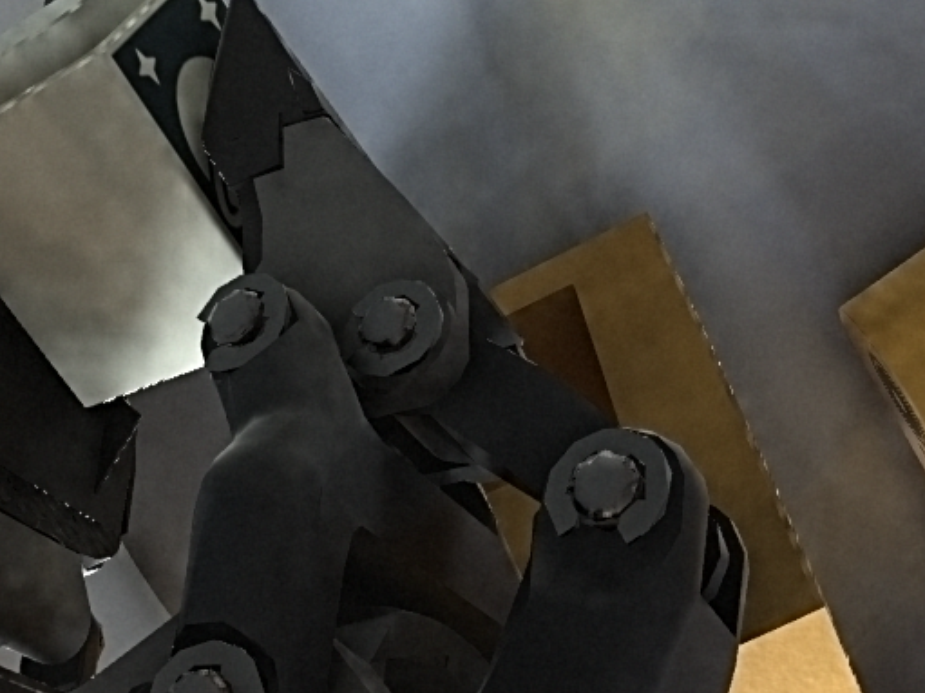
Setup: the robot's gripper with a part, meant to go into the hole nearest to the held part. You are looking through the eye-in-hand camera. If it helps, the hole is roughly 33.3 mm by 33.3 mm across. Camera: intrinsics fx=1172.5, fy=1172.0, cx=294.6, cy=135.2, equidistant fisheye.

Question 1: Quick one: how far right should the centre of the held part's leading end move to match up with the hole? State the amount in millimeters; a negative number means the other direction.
20
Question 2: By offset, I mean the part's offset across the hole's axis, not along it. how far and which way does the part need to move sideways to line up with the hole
20 mm right
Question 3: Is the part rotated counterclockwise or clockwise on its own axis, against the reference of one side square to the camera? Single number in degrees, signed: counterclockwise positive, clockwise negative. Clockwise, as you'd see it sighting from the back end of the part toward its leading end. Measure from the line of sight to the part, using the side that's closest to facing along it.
-34
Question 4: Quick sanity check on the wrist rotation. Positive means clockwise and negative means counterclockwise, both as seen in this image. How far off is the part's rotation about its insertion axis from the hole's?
12°
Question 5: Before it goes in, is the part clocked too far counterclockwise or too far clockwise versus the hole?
clockwise
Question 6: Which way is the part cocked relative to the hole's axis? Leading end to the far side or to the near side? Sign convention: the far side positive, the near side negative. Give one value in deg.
-6
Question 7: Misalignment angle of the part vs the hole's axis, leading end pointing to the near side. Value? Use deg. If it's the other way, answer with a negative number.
6
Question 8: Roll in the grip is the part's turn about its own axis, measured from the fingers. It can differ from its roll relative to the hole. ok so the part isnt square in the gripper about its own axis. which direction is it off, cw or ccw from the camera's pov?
cw
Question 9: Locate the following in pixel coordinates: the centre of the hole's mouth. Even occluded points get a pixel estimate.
[482, 404]
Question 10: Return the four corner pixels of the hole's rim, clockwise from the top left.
[369, 379], [573, 282], [622, 432], [377, 539]
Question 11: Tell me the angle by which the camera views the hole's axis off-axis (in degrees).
53
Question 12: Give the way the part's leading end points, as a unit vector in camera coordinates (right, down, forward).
[0.52, 0.81, 0.26]
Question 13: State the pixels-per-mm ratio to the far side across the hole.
4.5
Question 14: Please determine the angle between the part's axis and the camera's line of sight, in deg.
70
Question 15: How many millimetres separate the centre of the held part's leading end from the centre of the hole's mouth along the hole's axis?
32 mm
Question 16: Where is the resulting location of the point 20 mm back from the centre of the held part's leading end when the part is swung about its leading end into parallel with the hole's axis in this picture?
[130, 176]
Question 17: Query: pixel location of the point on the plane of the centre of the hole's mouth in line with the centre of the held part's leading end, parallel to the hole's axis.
[350, 468]
